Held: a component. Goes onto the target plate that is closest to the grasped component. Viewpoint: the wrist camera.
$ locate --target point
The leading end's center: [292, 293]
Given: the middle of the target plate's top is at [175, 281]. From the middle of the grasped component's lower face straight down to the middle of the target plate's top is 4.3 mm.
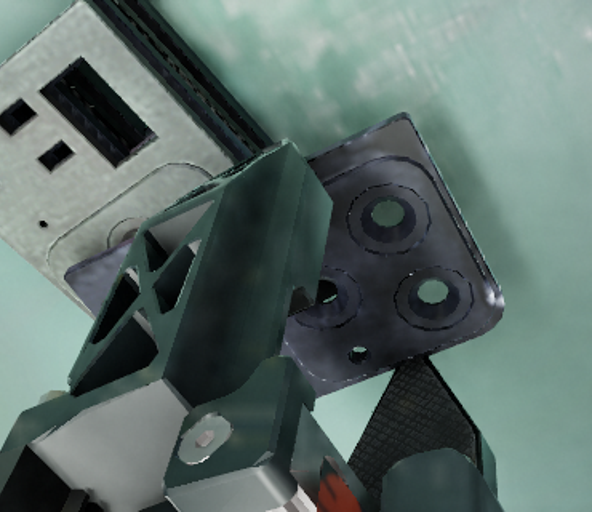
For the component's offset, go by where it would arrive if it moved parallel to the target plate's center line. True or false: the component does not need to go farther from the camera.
False
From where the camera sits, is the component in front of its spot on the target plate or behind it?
in front
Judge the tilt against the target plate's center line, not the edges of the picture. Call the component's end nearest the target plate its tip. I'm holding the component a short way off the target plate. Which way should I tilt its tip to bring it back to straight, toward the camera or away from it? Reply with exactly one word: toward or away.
toward
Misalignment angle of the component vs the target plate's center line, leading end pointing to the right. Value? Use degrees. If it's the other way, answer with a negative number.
-1
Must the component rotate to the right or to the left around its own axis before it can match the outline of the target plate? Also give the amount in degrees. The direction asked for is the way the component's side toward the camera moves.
9 deg left
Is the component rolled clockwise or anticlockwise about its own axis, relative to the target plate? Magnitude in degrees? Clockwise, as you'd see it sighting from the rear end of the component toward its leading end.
9 deg clockwise
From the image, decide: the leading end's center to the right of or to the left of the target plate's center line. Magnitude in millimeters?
23.2 mm right
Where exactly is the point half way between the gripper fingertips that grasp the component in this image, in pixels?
[373, 257]
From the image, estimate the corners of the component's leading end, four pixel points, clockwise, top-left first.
[63, 269], [407, 109], [515, 316], [202, 436]
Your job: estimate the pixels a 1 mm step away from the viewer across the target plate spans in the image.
3.8
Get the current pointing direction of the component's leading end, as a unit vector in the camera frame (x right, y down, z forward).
[0.02, -0.55, 0.84]
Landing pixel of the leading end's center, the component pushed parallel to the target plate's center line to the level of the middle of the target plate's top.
[294, 280]
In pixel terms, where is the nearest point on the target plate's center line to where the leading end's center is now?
[171, 293]
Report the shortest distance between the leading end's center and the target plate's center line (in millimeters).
24.5
